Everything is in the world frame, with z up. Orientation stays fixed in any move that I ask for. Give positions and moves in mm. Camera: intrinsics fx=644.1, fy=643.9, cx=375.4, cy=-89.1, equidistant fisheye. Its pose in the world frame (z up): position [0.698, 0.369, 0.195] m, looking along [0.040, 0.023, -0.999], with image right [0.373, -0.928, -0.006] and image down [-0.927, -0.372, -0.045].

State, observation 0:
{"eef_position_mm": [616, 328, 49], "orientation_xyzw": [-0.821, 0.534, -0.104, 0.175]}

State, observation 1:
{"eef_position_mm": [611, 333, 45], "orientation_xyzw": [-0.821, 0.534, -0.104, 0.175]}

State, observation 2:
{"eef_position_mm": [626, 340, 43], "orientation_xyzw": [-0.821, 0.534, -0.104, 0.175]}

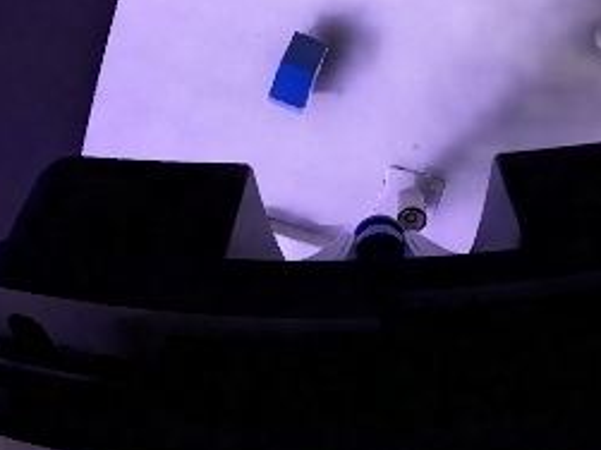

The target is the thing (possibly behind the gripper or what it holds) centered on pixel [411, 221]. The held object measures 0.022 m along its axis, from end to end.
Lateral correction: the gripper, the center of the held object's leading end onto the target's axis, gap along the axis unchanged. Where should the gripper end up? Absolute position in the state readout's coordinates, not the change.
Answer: [631, 333, 43]
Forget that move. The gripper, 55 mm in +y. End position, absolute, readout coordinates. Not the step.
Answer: [626, 395, 43]
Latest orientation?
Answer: [-0.821, 0.534, -0.104, 0.175]
